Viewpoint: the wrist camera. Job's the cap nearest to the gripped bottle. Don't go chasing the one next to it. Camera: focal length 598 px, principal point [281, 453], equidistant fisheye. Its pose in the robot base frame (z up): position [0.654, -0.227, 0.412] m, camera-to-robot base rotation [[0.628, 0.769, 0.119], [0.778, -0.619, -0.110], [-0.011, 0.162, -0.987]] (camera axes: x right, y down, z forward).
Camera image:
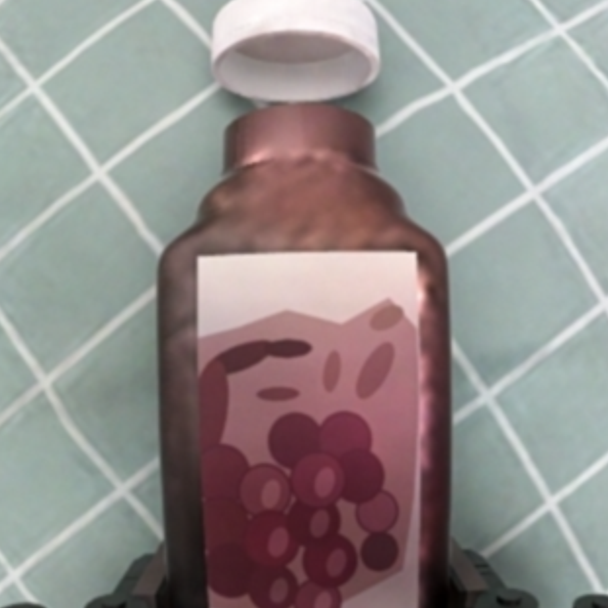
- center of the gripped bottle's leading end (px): [298, 137]
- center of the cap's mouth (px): [295, 70]
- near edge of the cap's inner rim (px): [294, 33]
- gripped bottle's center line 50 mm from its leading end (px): [305, 342]
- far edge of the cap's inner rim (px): [296, 99]
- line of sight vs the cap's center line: 63 deg
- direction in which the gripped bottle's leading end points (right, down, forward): [-0.03, -1.00, -0.08]
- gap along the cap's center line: 18.5 mm
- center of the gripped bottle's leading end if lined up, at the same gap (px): [297, 137]
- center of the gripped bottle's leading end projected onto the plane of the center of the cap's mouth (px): [297, 70]
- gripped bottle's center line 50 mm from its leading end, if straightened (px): [302, 343]
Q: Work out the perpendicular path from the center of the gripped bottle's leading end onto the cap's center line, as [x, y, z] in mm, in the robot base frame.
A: [-0.2, -0.3, 0.1]
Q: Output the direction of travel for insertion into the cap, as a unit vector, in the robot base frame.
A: [-0.79, 0.62, 0.00]
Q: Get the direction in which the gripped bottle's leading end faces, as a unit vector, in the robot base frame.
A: [-0.79, 0.61, -0.08]
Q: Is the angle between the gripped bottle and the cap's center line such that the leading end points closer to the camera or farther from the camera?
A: farther
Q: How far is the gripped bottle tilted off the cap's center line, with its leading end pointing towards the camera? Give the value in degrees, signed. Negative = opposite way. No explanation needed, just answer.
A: -5
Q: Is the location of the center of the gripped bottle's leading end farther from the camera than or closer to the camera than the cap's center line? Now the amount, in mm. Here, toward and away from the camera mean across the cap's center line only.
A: farther, 0.1 mm
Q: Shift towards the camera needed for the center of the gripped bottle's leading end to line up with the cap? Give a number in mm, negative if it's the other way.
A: 0.1
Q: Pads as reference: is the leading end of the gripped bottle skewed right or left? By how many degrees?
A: 0 deg
